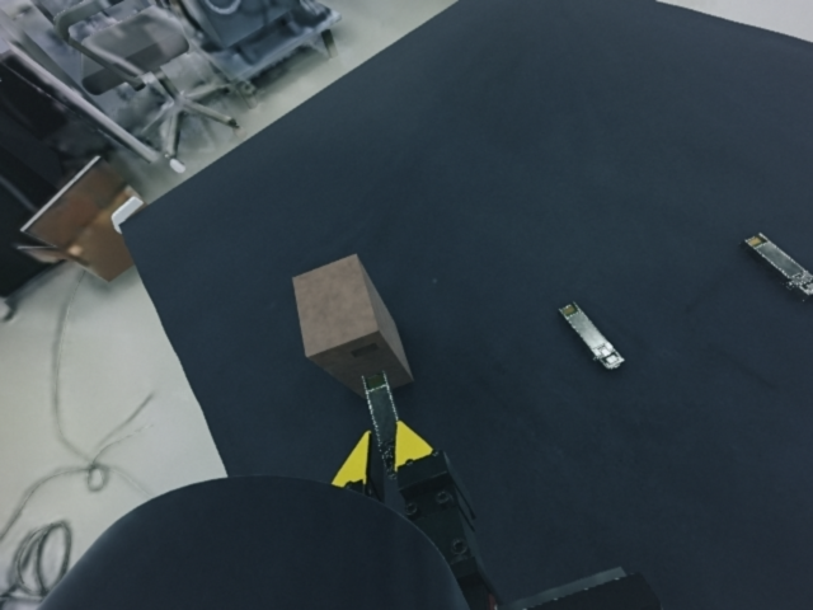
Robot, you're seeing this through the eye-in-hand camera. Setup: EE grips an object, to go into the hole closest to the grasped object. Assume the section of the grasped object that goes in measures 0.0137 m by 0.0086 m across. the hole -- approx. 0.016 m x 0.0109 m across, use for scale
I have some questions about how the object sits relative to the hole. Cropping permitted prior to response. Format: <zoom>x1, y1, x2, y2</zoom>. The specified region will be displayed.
<zoom>290, 280, 460, 450</zoom>
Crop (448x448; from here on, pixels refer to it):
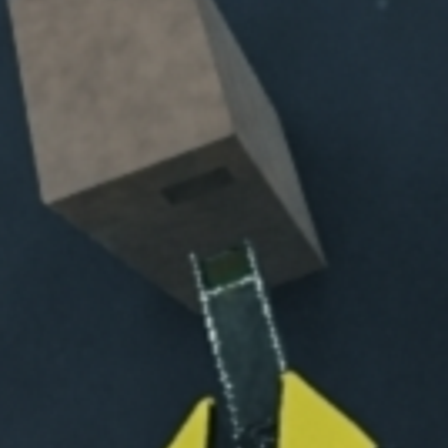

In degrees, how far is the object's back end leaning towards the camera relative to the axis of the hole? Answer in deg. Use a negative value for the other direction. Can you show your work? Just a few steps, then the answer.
If it were straight, the object would be seen about 70° from end-on
It's seen about 67° from end-on
Its back end leans 70 - 67 = 3° closer to the camera, so its leading end points farther from the camera
=> +3

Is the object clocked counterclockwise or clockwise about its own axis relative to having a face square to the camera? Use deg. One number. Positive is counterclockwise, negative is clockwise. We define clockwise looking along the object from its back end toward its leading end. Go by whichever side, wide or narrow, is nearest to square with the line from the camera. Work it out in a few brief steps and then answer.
Across its leading end, its midline runs from [194, 259] to [251, 238]
Square to the camera, that would run from [193, 257] to [252, 240]
So it's rolled about 10° counterclockwise
=> +10

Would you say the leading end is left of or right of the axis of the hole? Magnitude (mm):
right, 1.6 mm

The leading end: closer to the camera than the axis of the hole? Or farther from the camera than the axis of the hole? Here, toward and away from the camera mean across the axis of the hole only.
farther

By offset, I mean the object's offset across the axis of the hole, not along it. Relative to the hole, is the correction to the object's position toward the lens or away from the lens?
Toward the lens
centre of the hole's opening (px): [198, 186]
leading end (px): [223, 248]
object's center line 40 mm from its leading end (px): [271, 426]
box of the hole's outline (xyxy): [157, 165, 238, 206]
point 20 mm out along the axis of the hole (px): [220, 268]
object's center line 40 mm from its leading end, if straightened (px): [271, 428]
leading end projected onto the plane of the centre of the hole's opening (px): [209, 197]
